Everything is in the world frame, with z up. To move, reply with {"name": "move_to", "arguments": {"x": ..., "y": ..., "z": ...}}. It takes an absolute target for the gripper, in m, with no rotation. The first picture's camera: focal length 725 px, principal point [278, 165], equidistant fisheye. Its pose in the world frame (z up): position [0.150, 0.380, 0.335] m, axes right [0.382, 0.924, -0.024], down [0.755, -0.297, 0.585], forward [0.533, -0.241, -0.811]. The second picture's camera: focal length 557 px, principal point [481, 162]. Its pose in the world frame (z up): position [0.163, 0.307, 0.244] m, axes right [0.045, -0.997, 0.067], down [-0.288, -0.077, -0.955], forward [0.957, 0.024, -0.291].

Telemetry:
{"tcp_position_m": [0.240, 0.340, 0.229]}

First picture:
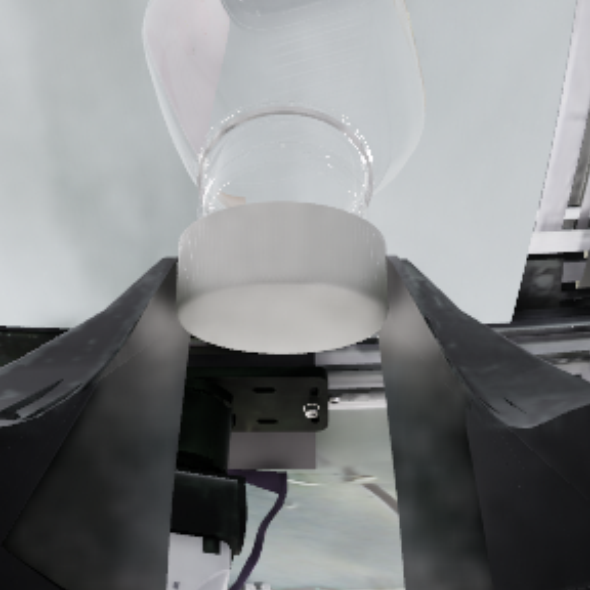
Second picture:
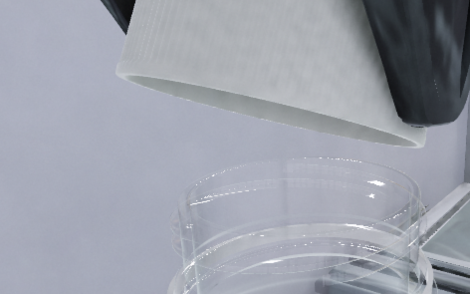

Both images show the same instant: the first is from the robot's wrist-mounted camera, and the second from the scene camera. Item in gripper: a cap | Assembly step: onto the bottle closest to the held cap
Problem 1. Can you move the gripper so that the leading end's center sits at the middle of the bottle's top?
{"name": "move_to", "arguments": {"x": 0.244, "y": 0.338, "z": 0.216}}
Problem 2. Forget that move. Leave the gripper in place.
{"name": "move_to", "arguments": {"x": 0.240, "y": 0.340, "z": 0.229}}
